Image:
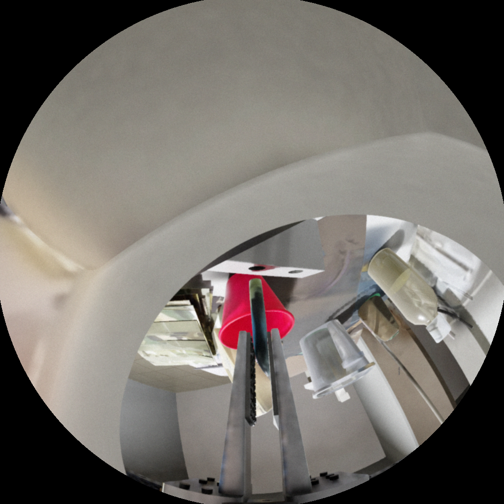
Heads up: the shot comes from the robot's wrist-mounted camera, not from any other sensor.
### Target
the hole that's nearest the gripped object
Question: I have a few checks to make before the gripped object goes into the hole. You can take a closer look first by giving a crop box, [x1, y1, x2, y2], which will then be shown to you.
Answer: [200, 240, 300, 340]
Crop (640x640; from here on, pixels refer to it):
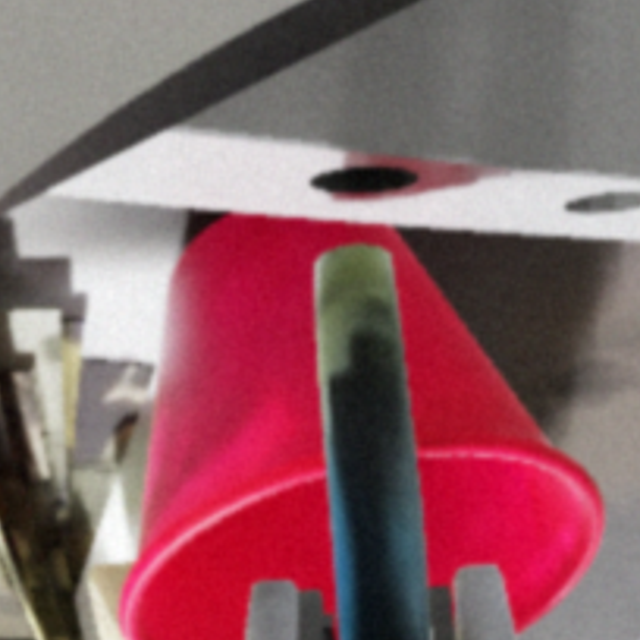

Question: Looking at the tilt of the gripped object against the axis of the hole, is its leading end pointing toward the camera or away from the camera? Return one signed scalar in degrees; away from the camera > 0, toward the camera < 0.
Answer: 17

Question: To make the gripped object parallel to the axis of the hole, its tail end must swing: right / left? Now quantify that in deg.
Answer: Left, 3°

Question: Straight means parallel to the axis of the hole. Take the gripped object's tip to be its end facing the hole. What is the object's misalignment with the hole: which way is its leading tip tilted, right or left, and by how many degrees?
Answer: Left, 3 degrees

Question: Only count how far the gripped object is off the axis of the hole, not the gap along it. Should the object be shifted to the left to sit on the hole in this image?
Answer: No

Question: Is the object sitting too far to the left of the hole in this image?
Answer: Yes

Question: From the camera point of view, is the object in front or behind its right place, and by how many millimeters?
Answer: Behind, 5.2 mm
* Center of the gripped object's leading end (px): (352, 262)
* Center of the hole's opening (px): (364, 180)
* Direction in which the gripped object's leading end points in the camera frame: [-0.07, -0.80, 0.59]
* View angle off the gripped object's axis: 63°
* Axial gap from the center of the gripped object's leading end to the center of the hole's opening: 0.0086 m
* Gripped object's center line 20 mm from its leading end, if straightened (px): (357, 432)
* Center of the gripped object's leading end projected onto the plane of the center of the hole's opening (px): (350, 191)
